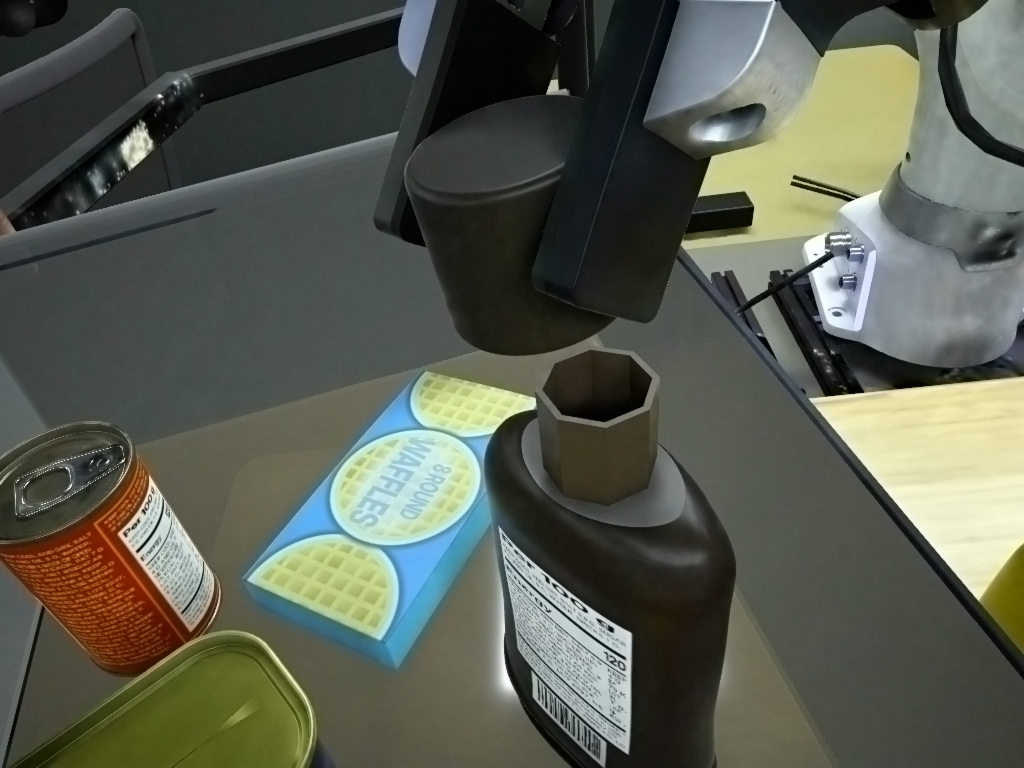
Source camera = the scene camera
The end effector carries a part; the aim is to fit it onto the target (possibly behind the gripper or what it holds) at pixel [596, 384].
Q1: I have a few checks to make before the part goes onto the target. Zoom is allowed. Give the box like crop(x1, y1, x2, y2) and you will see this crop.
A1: crop(240, 0, 870, 630)
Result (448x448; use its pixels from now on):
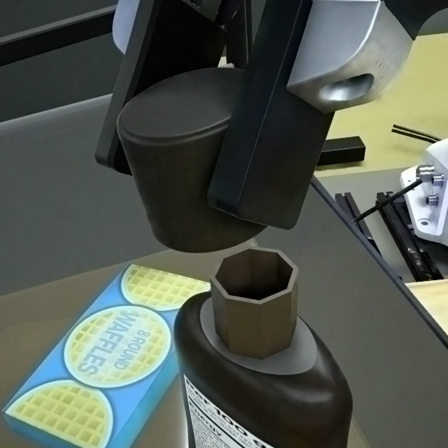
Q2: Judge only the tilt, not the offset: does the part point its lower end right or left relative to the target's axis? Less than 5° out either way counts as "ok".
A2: Right
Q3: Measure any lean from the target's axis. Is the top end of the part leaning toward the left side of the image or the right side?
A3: Left side
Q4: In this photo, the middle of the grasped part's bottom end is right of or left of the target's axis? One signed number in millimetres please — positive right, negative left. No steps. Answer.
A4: -9
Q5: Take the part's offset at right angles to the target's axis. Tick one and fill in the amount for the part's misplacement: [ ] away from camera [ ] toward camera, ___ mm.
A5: Toward camera, 14 mm
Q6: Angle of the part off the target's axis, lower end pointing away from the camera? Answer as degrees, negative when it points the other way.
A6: 1
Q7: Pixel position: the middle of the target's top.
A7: (253, 273)
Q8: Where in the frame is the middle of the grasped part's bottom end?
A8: (215, 209)
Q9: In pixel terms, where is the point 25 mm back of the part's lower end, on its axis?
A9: (187, 108)
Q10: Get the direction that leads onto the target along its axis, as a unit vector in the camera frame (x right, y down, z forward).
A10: [0.10, 0.74, 0.66]
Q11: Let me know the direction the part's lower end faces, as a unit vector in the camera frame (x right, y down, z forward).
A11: [0.25, 0.71, 0.66]
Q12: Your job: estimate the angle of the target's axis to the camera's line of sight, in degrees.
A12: 48°
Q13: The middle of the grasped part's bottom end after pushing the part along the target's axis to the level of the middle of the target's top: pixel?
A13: (224, 309)
